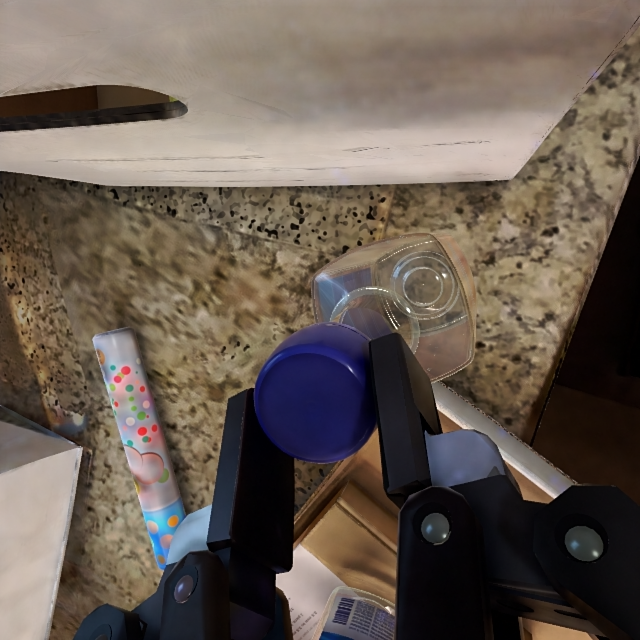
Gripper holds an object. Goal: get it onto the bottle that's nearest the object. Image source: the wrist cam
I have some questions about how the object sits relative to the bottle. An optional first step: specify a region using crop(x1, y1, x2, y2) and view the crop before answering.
crop(270, 290, 450, 470)
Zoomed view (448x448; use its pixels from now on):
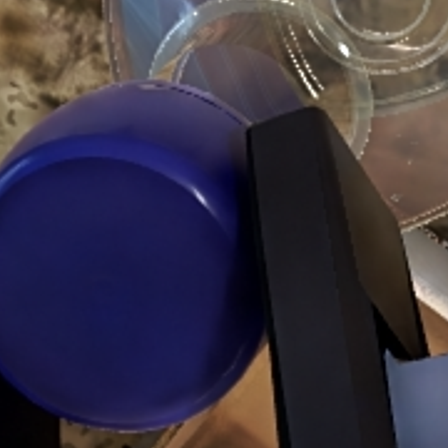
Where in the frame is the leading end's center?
[155, 212]
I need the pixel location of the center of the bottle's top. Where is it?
[223, 133]
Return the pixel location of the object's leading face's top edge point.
[154, 76]
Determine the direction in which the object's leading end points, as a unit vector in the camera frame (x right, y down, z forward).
[0.24, -0.22, 0.95]
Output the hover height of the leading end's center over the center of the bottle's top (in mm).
23.2
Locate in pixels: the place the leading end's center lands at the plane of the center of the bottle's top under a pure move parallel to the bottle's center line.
[210, 159]
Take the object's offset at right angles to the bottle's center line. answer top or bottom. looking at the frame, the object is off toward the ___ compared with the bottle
bottom
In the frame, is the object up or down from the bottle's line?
It's down from the line in the frame.
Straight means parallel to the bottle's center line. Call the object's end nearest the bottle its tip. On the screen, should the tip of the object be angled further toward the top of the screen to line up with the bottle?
No
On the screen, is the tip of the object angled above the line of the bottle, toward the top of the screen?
Yes
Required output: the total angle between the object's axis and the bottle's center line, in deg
6
